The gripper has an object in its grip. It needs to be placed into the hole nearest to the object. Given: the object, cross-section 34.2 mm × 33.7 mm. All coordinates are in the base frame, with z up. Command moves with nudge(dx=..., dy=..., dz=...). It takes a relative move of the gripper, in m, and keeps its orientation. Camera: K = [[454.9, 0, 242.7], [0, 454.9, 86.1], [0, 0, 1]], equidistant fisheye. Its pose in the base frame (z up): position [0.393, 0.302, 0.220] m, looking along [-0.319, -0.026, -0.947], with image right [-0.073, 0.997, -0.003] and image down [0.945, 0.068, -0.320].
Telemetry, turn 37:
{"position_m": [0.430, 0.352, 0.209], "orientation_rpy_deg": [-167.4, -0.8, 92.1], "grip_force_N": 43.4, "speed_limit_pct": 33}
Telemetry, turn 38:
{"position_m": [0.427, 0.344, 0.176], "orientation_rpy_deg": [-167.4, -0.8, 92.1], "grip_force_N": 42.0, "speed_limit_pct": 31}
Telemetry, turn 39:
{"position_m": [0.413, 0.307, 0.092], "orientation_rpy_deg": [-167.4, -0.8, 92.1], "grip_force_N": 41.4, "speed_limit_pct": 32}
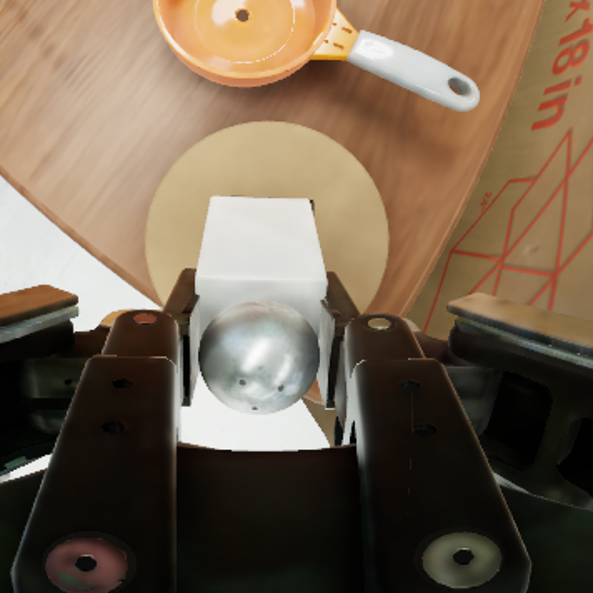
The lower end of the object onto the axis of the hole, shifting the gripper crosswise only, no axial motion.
nudge(dx=-0.001, dy=0.005, dz=0.000)

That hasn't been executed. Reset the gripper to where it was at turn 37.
nudge(dx=0.017, dy=0.045, dz=0.117)
